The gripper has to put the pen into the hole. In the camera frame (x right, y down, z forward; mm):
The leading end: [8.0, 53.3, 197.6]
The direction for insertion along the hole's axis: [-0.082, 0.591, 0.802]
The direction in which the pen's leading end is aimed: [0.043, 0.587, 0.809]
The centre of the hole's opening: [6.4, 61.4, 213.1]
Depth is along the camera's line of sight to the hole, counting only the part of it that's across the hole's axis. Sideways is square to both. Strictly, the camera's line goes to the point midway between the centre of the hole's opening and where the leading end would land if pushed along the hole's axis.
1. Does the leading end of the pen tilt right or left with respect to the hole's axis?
Right

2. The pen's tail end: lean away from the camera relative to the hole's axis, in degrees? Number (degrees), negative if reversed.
-3

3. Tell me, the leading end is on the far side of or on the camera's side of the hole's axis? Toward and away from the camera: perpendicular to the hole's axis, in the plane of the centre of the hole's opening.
Camera's side

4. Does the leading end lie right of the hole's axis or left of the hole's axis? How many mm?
Right, 1 mm
